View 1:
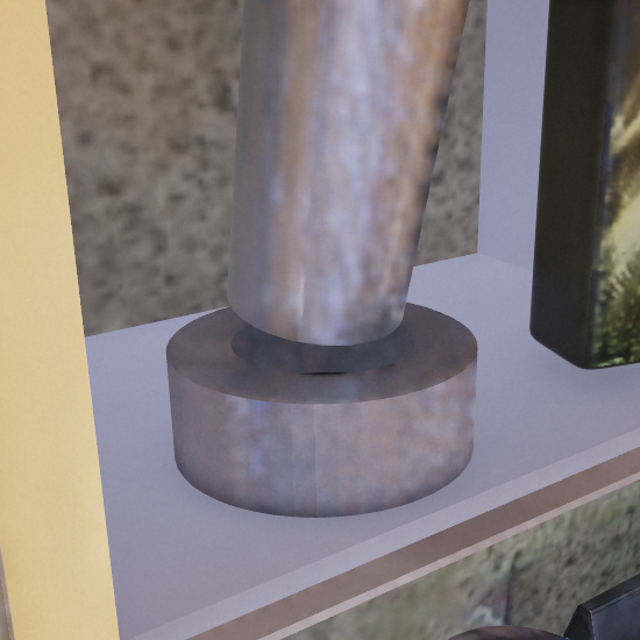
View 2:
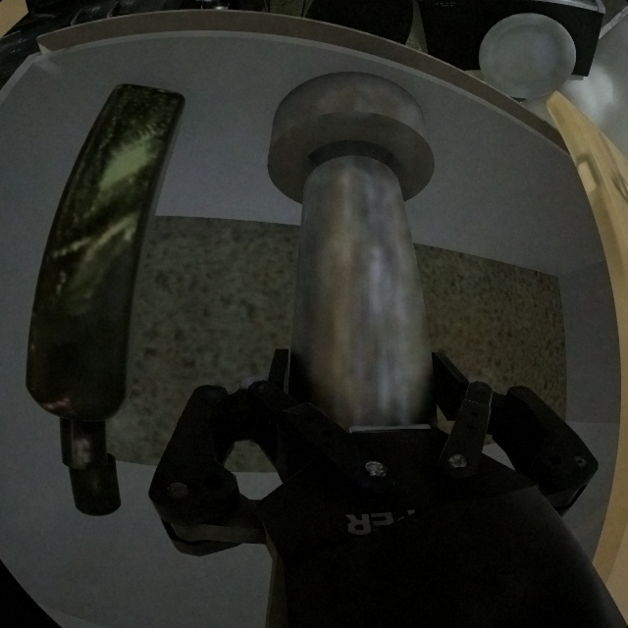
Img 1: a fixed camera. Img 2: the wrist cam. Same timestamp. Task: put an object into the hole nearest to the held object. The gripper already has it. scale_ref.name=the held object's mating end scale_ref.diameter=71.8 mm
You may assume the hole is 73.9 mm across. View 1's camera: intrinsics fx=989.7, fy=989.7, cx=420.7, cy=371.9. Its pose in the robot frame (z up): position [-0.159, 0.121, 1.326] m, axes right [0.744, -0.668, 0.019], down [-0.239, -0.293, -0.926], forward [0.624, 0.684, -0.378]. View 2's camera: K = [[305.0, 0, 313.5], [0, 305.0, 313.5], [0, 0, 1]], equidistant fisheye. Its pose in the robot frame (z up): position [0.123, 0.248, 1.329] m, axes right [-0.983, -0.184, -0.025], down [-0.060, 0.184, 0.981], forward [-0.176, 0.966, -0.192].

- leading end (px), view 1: (315, 303)
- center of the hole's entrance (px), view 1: (324, 340)
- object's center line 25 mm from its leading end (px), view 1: (323, 246)
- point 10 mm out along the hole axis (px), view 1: (323, 316)
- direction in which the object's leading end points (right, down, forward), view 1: [-0.17, 0.86, 0.48]
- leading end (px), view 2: (351, 191)
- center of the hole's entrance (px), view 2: (351, 173)
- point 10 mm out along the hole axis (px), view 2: (351, 183)
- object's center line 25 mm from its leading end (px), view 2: (353, 217)
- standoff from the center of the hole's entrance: 15 mm
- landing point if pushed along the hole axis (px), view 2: (351, 176)
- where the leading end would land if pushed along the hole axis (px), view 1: (316, 338)
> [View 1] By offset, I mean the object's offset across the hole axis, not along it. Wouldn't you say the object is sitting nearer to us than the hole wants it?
No
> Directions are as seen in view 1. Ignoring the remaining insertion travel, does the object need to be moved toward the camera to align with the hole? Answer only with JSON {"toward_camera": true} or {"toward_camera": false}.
{"toward_camera": true}
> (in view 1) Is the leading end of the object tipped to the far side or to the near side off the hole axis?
far side
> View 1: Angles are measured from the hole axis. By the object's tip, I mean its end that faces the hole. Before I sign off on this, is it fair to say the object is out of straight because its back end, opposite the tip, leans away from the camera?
No
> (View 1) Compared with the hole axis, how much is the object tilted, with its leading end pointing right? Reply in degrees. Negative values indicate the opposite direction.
-8
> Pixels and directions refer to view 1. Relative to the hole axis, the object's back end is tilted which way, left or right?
right
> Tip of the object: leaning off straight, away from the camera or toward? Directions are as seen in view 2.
Away
